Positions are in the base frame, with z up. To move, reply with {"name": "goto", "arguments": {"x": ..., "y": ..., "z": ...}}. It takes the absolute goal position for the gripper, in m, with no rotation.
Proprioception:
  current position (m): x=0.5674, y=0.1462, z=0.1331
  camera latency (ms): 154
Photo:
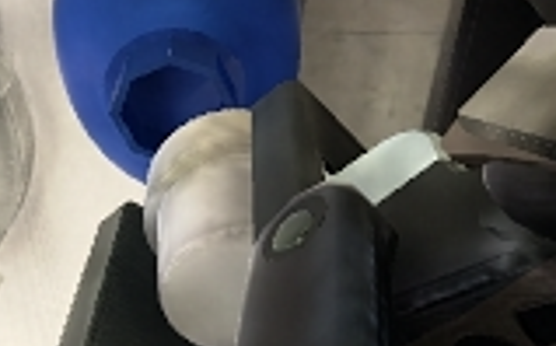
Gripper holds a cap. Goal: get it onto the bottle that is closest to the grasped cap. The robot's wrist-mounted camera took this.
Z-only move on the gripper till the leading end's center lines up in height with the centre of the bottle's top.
{"name": "goto", "arguments": {"x": 0.5674, "y": 0.1462, "z": 0.1140}}

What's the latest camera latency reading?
154 ms

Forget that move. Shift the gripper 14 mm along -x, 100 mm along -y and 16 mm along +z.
{"name": "goto", "arguments": {"x": 0.5534, "y": 0.0462, "z": 0.1491}}
